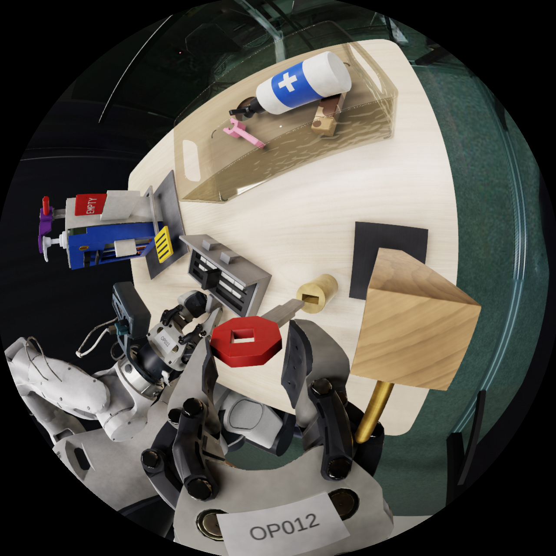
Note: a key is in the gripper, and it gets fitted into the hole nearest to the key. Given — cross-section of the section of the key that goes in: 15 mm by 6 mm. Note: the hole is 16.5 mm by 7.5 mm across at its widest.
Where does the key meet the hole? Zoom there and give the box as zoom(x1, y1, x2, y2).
zoom(250, 260, 350, 360)
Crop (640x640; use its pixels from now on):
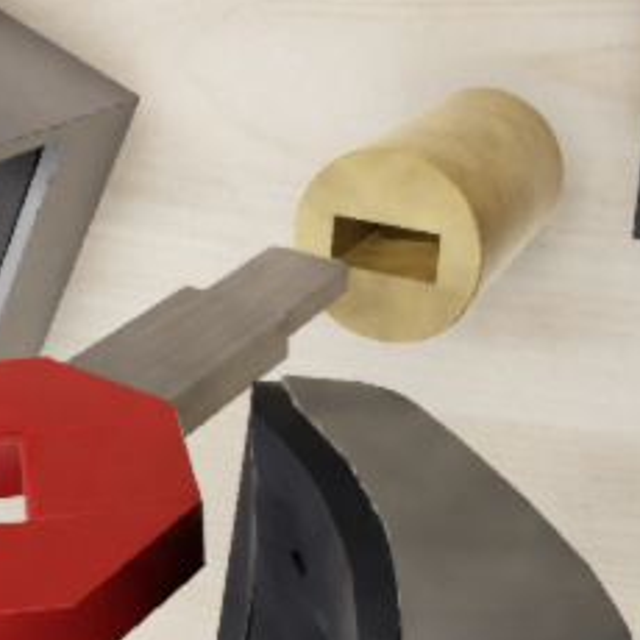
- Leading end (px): [319, 260]
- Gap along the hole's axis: 17.0 mm
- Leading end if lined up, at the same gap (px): [338, 285]
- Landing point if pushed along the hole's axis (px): [367, 225]

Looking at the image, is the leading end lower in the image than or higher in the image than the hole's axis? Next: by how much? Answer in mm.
3.1 mm higher

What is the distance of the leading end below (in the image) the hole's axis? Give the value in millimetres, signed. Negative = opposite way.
-3.1

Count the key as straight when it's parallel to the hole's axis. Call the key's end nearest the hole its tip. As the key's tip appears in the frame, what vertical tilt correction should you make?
Tip tilted down
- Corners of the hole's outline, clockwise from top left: [333, 214], [441, 234], [436, 284], [330, 262]
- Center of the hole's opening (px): [384, 249]

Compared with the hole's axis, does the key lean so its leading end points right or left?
Right

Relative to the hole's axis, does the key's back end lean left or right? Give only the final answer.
Left

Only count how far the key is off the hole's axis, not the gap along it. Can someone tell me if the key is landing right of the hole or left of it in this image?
It's landing left of it.

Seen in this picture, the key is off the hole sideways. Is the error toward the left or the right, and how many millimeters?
Toward the left, 2.8 mm

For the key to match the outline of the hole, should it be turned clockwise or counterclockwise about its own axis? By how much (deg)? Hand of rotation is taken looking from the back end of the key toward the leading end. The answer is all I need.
0°
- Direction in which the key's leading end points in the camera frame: [0.59, -0.28, 0.76]
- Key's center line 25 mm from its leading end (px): [210, 338]
